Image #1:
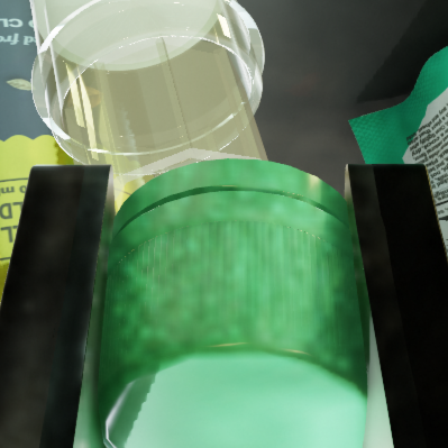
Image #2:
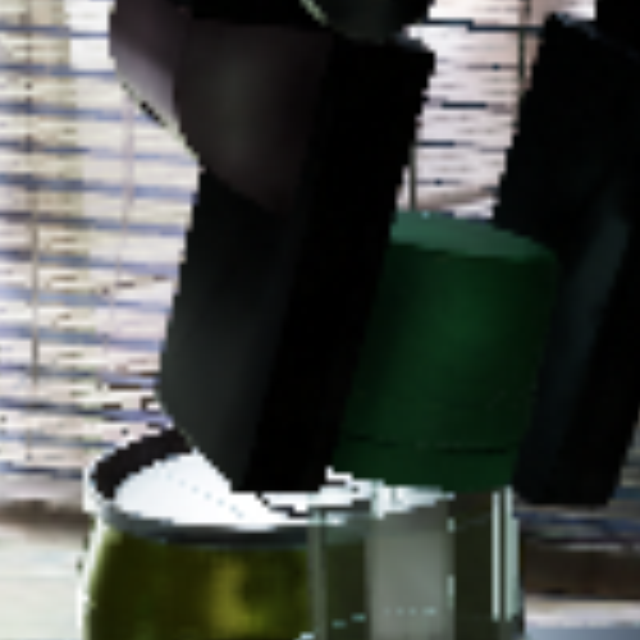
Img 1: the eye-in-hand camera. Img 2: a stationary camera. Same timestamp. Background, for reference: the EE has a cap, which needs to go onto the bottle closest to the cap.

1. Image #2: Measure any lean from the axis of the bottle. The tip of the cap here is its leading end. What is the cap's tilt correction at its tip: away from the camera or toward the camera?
The tip needs 3° away from the camera.
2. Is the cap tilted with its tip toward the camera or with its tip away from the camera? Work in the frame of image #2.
It's tilted 3° with its tip toward the camera.
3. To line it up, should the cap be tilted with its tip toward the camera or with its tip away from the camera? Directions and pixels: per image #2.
Tilt it 3° with its tip away from the camera.
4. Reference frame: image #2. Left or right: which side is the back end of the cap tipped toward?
Right
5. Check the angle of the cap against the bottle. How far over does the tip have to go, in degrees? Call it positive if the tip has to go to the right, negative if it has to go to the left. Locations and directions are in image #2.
+13°
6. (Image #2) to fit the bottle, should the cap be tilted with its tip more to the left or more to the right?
right
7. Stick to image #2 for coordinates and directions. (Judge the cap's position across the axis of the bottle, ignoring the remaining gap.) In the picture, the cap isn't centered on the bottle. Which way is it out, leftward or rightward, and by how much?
Leftward, 2.6 mm
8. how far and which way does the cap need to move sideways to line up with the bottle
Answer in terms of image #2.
2.6 mm right
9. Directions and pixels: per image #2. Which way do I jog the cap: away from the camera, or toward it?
away
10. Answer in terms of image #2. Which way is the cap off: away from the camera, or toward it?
toward
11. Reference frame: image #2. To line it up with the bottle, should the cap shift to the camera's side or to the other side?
the other side
